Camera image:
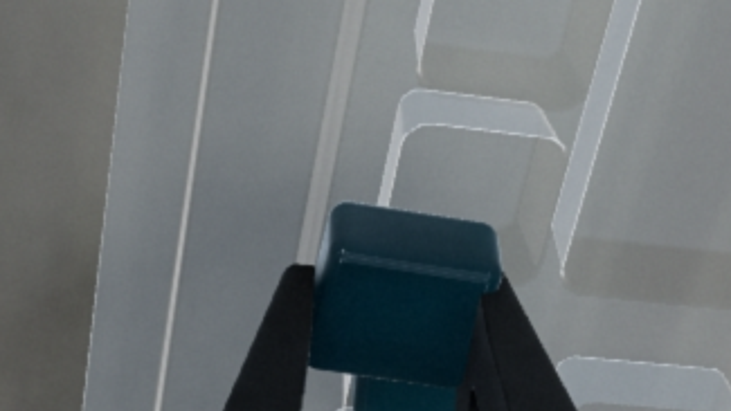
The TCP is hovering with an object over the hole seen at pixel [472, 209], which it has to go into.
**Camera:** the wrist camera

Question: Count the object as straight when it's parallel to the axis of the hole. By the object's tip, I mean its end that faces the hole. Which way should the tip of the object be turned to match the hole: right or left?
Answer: Left

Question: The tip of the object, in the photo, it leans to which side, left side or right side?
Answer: right

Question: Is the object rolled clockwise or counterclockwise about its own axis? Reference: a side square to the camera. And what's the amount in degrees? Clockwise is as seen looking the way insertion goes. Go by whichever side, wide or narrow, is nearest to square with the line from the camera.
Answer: 14° clockwise

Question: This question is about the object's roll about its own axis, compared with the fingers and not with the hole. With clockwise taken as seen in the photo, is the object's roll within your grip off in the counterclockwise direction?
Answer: No

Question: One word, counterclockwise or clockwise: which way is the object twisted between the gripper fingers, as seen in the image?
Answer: clockwise

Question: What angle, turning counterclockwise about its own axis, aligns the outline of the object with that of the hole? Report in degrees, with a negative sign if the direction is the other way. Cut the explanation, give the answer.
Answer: 1

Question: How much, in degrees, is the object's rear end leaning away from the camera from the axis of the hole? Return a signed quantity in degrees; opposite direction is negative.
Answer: 6

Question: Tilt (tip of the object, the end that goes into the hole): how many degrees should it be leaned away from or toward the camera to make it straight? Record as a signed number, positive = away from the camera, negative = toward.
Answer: 6°
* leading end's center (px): (398, 267)
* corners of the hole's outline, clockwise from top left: (406, 122), (575, 143), (533, 289), (372, 273)
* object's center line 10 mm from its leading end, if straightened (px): (407, 318)
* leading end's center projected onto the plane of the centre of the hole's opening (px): (389, 216)
